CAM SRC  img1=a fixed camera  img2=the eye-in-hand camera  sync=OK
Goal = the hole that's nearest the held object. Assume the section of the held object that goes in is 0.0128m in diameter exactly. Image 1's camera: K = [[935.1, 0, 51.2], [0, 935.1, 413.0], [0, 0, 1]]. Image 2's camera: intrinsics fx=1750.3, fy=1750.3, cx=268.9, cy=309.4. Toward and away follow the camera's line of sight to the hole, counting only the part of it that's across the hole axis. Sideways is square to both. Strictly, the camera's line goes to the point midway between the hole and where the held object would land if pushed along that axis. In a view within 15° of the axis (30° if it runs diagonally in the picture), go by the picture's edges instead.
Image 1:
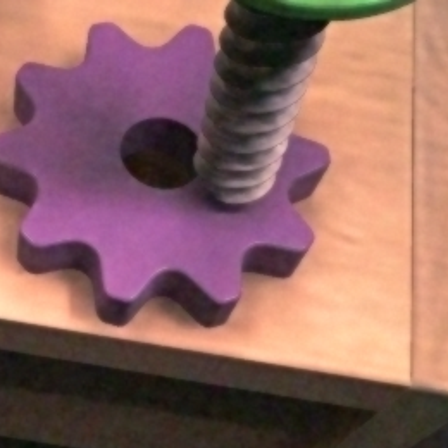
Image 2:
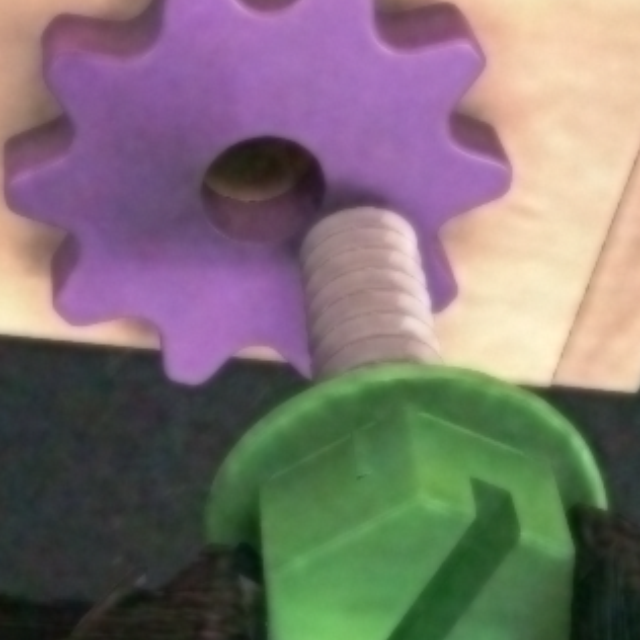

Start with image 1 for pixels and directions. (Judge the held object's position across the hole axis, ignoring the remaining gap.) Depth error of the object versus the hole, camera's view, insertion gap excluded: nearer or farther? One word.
nearer

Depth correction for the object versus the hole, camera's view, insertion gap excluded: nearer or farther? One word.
farther

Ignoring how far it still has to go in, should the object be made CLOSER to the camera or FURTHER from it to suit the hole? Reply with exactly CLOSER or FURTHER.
FURTHER

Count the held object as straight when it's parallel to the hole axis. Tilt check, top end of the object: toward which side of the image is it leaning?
Left

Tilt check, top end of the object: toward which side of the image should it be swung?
Right

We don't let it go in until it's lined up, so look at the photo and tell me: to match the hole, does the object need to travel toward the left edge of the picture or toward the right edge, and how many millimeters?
Toward the left edge, 12 mm

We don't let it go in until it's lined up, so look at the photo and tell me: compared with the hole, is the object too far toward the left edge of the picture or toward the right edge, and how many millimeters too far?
Toward the right edge, 12 mm
